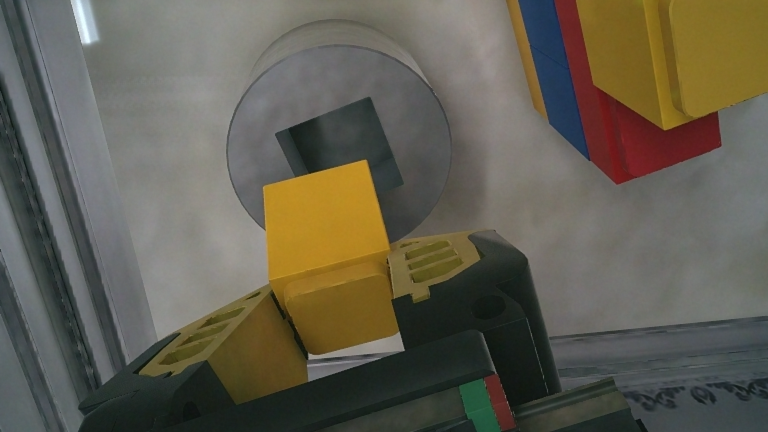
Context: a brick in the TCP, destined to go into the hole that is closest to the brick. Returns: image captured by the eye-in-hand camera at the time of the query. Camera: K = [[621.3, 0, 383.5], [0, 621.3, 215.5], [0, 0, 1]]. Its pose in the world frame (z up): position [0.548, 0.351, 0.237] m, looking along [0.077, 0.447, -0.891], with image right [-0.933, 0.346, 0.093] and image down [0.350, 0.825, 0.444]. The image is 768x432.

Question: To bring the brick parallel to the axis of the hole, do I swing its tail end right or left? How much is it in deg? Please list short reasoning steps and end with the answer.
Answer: Leading end at (327, 210)
30 mm back along its center line: (339, 281)
If it were straight, that would be at (328, 259)
The difference has a component of 9.3 px right
At about 3.66 px/mm, that's 9.3 / 3.66 = 2.5 mm
Its tail end leans asin(2.5 / 30) = 5° that way, so its leading end points left
So: left, 5 degrees
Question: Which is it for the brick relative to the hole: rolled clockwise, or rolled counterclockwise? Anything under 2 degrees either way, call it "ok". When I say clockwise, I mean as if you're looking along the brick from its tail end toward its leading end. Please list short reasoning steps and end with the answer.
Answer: Across its leading end, its midline runs from (278, 223) to (376, 198)
Matched to the hole, that would run from (280, 228) to (374, 193)
So it's rolled about 8° clockwise
So: clockwise
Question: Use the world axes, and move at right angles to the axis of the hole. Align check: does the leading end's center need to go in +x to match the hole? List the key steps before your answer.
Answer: Move right ≈ 5.3 mm, along [-0.94, 0.33, 0.00]
Move away from the camera ≈ -11.8 mm, along [0.33, 0.94, 0.00]
x: 5.3 × -0.94 + -11.8 × 0.33 = -8.9 mm
So: no
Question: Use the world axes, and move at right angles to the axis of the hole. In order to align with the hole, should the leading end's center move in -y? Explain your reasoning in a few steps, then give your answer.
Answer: Move right ≈ 5.3 mm, along [-0.94, 0.33, 0.00]
Move away from the camera ≈ -11.8 mm, along [0.33, 0.94, 0.00]
y: 5.3 × 0.33 + -11.8 × 0.94 = -9.3 mm
So: yes
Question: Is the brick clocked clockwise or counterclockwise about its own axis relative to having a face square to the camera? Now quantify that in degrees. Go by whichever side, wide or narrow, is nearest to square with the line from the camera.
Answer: counterclockwise, 7 degrees
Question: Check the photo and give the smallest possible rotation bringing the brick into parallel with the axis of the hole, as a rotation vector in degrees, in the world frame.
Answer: [16, 0, 0]
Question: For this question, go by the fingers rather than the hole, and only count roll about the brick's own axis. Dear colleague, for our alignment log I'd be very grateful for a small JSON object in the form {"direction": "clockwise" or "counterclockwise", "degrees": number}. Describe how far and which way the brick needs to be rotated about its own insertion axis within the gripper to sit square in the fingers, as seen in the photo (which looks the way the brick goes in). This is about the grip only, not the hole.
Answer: {"direction": "counterclockwise", "degrees": 7}
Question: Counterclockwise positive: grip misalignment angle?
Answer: -7°
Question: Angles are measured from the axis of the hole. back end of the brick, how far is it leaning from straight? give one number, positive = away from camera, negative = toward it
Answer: +15°
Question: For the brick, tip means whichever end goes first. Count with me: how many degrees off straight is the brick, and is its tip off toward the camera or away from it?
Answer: 15 degrees, toward the camera.
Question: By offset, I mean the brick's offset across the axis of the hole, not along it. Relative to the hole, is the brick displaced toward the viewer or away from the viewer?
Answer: Away from the viewer
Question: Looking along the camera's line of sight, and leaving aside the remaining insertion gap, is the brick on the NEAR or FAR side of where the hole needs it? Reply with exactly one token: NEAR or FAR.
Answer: FAR
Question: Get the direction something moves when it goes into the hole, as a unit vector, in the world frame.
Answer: [0.00, 0.00, -1.00]
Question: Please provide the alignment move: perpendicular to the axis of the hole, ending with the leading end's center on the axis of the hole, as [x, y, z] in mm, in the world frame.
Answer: [-8.9, -9.4, 0.0]
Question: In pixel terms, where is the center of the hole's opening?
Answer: (341, 159)
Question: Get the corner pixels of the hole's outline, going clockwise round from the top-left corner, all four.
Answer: (274, 133), (370, 95), (404, 184), (314, 218)
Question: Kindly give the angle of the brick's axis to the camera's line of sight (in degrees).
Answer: 41 degrees
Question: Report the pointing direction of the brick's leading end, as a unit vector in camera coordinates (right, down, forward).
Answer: [-0.18, -0.66, 0.73]
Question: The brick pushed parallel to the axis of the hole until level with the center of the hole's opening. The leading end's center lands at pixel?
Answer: (327, 193)
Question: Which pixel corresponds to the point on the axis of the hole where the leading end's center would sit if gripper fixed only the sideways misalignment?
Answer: (342, 175)
